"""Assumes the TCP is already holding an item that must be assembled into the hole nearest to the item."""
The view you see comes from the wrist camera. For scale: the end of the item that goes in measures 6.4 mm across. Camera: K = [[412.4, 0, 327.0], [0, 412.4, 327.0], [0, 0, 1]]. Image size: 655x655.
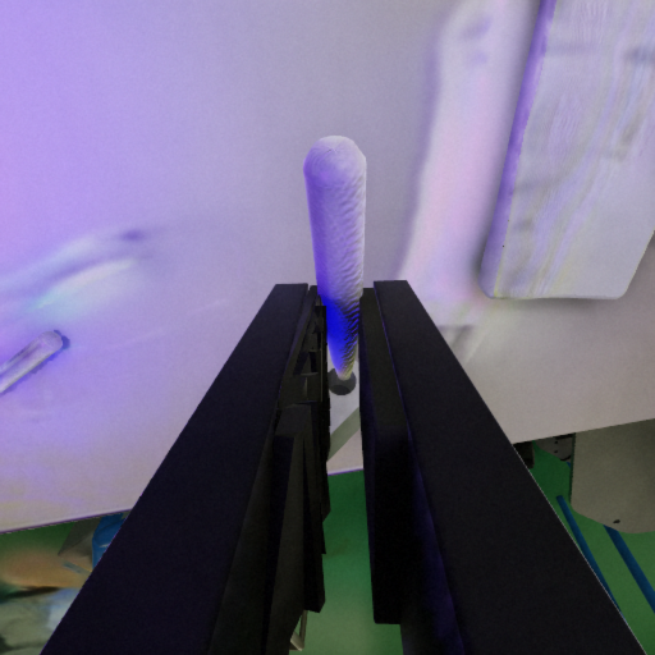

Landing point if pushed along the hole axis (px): [340, 396]
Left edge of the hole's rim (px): [325, 378]
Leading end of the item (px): [344, 375]
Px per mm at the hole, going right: 3.4
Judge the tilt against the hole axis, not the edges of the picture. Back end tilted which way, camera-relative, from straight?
Away from the camera.
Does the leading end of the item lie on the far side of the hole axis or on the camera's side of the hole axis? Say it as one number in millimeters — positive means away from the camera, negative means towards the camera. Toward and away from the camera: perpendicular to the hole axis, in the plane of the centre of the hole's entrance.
-4.8
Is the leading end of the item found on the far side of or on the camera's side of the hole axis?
Camera's side
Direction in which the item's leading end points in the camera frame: [0.05, 0.54, 0.84]
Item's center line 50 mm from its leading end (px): [338, 228]
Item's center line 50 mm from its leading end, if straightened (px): [364, 249]
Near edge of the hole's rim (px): [338, 395]
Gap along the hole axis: 16.6 mm
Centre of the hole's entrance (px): [341, 380]
